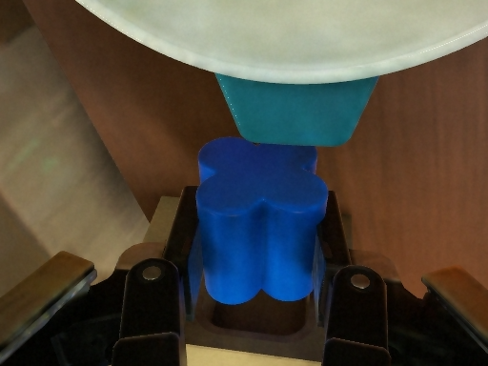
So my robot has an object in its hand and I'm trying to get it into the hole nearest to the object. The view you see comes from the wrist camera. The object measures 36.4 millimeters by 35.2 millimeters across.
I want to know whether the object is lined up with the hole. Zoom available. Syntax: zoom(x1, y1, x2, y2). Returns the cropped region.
zoom(80, 90, 350, 360)
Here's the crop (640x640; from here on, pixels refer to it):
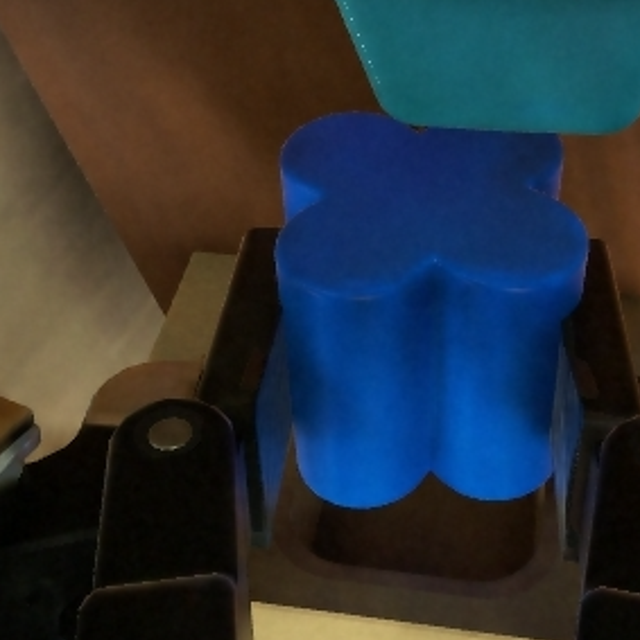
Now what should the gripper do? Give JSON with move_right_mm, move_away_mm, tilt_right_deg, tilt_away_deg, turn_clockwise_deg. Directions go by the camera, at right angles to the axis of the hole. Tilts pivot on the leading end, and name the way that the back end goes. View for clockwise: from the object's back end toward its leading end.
{"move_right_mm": 0.2, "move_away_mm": -0.4, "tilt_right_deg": 0, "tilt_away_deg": 0, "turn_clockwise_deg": 12}
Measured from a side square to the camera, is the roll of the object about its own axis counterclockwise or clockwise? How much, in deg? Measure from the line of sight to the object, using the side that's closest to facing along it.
6° counterclockwise
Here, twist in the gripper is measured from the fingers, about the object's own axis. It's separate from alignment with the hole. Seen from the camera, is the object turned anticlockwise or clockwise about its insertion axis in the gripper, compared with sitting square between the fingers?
Anticlockwise
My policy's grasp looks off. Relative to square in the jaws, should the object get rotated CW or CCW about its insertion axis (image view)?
CW
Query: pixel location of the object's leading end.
(423, 404)
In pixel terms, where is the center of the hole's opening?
(423, 468)
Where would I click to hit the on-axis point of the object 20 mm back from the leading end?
(425, 306)
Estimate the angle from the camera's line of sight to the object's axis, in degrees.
40
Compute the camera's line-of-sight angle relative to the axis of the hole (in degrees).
37
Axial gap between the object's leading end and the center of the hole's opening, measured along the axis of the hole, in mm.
14.7 mm
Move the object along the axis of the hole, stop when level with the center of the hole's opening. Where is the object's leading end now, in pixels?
(422, 466)
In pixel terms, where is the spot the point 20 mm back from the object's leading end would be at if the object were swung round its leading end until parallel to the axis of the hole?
(425, 306)
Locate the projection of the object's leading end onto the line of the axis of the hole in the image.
(424, 406)
